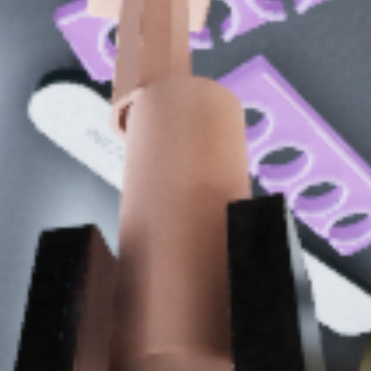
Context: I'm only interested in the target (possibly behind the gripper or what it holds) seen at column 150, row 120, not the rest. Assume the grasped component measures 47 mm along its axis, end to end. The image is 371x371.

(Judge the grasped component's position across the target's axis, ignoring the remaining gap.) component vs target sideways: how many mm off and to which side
5.6 mm, right

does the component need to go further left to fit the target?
yes

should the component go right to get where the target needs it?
no

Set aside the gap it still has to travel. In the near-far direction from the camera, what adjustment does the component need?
Move it farther from the camera.

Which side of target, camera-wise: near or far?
Near.

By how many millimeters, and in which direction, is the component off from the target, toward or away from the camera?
3.6 mm toward the camera
